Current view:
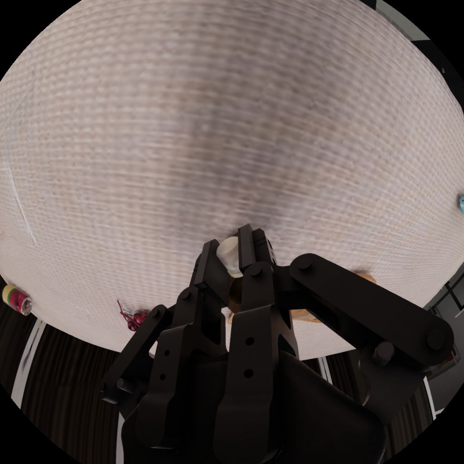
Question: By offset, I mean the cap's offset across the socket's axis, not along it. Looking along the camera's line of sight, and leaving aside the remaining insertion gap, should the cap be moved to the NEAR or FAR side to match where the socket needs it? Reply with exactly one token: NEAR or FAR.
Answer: FAR
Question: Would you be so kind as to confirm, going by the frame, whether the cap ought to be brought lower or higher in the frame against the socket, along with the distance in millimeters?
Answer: Lower, 11.0 mm
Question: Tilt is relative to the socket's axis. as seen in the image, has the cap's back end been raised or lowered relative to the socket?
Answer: it's been raised.
